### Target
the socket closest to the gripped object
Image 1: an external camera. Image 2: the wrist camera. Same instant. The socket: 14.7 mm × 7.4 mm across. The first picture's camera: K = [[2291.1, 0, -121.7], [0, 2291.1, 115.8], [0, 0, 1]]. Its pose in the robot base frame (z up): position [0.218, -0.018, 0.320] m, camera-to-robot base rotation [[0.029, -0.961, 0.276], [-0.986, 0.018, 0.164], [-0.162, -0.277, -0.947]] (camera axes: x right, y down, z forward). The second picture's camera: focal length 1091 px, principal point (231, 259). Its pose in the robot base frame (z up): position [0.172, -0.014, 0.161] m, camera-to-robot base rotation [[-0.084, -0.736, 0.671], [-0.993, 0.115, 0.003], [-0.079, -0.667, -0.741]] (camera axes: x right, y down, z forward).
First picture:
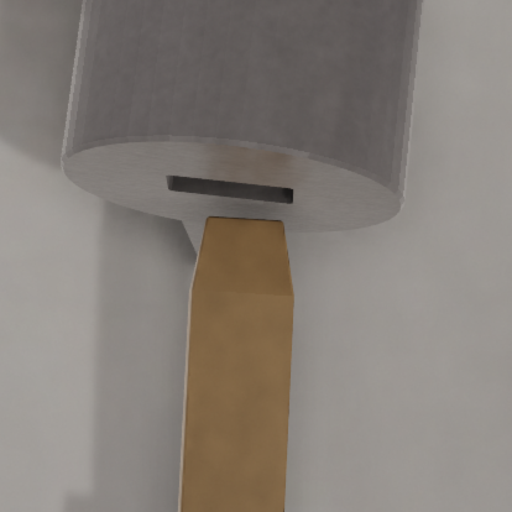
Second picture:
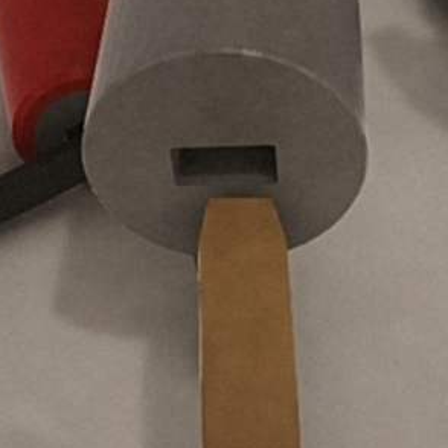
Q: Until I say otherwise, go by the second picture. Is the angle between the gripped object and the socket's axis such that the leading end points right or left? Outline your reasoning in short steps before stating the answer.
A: Leading end at (240, 200)
30 mm back along its center line: (248, 389)
If it were straight, that would be at (231, 372)
The difference has a component of 18.5 px right
At about 7.98 px/mm, that's 18.5 / 7.98 = 2.3 mm
Its rear end leans asin(2.3 / 30) = 4° that way, so its leading end points left
=> left
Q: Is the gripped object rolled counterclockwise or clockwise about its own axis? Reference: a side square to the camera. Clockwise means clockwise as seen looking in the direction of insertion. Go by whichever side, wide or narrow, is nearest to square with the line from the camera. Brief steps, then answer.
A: Across its leading end, its midline runs from (206, 200) to (273, 200)
Square to the camera, that would run from (206, 202) to (273, 199)
So it's rolled about 4° clockwise
=> clockwise
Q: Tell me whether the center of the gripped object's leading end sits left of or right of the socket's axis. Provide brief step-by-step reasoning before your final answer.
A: Leading end at (240, 200), socket at (224, 166)
Gap along the axis ≈ 2.2 mm
Pushed straight in, it lands at (240, 189)
Its miss has a component of 17.6 px right
Scale that way ≈ 7.05 px/mm
Offset = 17.6 / 7.05 = 2.5 mm
=> right
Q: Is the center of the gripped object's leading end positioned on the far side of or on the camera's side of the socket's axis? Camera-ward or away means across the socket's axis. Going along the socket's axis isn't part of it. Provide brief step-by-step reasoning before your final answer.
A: The second picture: leading end at (240, 200), socket at (224, 166)
The first picture: leading end at (244, 218), socket at (229, 189)
Let g be the gap along the axis, d the offset away from the second picture's camera, and s the offset to the right in the second picture
s ≈ 2.5 mm
In the second picture it looks 4.7 mm out along the axis: 0.69 g + 0.73 d - 0.01 s = 4.7
In the first picture it looks 3.2 mm out along the axis: 0.97 g + 0.24 d + 0.02 s = 3.2
Solving: g = 2.1 mm, d = 4.4 mm
=> far side
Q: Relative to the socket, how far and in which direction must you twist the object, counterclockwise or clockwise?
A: Twist it 6° counterclockwise.
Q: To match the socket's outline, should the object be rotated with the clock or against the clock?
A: against
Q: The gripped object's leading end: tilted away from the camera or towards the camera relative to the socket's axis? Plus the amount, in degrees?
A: towards, 7°
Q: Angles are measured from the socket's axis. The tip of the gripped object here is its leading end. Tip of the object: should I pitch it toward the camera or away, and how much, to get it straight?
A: Away, 7°
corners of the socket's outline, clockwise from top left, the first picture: (165, 174), (293, 188), (292, 204), (168, 190)
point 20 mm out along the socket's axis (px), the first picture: (210, 356)
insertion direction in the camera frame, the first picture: [0.15, -0.96, 0.25]
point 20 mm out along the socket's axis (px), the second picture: (217, 273)
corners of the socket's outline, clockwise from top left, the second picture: (169, 148), (275, 144), (278, 183), (175, 186)
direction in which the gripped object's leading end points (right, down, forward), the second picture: [-0.03, -0.83, 0.56]
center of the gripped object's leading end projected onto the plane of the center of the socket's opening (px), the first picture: (246, 201)
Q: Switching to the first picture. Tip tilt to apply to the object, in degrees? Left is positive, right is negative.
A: -4°
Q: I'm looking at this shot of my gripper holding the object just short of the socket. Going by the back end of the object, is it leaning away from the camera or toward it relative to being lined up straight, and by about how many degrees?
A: Away from the camera, 8°
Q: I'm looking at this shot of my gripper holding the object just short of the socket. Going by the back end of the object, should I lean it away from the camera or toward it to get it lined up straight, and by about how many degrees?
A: Toward the camera, 8°
